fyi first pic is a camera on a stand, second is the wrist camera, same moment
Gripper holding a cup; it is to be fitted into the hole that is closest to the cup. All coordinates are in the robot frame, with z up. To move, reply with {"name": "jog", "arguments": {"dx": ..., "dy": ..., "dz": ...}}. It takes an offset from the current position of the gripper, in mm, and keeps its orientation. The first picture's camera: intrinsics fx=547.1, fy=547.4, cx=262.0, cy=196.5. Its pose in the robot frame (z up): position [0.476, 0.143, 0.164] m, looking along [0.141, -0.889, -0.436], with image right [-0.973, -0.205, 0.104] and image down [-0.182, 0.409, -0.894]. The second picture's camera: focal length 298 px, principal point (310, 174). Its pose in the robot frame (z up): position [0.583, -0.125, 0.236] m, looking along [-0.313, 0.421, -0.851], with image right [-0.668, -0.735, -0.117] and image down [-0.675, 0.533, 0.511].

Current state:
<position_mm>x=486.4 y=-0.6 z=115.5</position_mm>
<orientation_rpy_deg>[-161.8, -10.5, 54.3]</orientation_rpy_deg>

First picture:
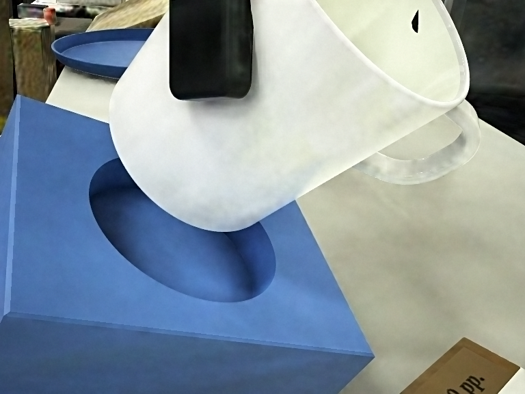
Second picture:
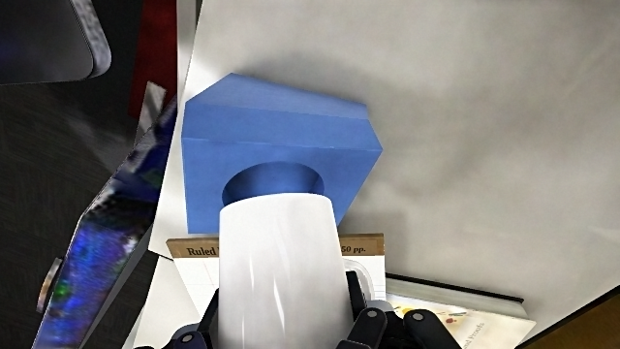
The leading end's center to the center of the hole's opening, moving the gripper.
{"name": "jog", "arguments": {"dx": -1.4, "dy": 10.8, "dz": -24.1}}
